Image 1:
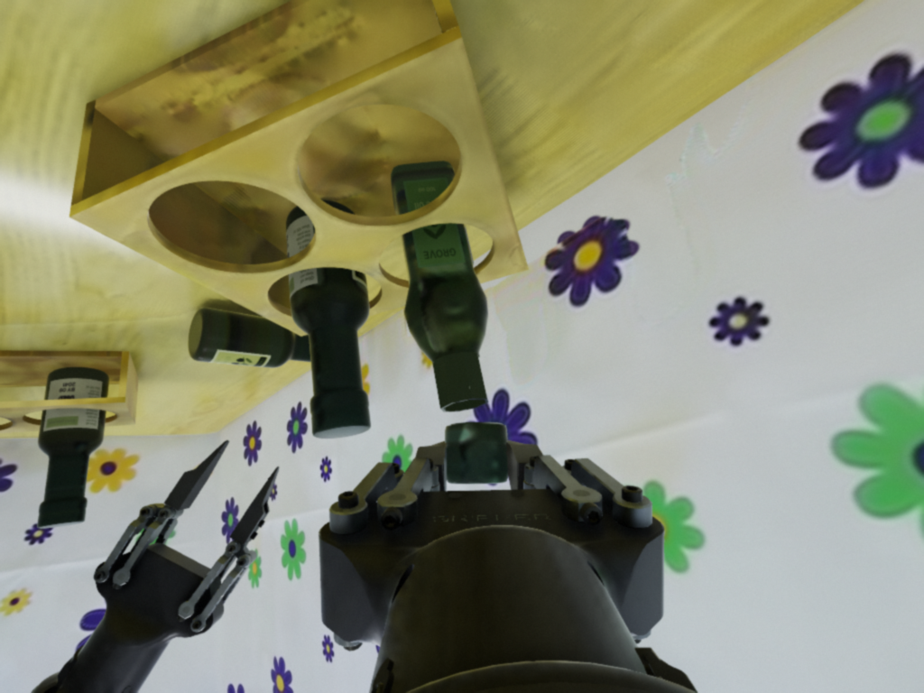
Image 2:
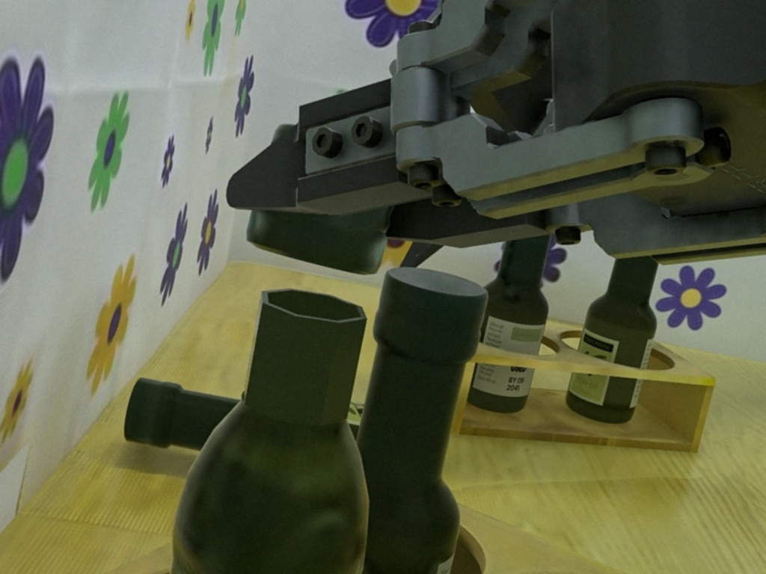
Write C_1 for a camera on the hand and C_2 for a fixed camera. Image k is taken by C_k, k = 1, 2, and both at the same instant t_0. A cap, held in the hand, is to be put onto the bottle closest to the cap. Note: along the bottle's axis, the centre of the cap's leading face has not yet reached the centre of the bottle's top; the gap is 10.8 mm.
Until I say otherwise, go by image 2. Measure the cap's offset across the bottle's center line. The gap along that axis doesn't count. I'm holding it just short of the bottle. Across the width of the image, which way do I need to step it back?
To the right.
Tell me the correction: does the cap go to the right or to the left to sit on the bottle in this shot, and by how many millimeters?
To the right, 2.5 millimeters
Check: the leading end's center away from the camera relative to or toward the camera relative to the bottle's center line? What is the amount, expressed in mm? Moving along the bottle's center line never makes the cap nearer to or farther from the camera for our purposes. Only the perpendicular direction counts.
toward, 2.5 mm
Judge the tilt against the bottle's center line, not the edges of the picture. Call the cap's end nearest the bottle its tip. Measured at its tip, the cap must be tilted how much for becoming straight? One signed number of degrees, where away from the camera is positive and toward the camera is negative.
+10°
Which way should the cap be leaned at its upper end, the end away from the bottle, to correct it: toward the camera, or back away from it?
Toward the camera
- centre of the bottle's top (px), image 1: (465, 405)
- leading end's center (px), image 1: (475, 424)
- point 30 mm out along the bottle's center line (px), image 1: (476, 463)
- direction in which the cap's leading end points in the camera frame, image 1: [-0.02, -0.96, 0.27]
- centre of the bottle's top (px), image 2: (313, 304)
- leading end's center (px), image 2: (310, 260)
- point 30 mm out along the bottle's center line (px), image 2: (337, 180)
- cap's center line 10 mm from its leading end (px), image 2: (321, 218)
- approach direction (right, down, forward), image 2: [-0.20, 0.96, 0.22]
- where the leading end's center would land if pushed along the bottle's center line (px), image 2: (302, 305)
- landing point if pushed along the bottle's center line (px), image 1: (471, 404)
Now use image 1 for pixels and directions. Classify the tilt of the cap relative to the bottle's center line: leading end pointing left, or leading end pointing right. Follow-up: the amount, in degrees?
right, 10°
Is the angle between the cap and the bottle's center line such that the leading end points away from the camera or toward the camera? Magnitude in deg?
toward, 4°
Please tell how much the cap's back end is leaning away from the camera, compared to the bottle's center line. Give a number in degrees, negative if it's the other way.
+4
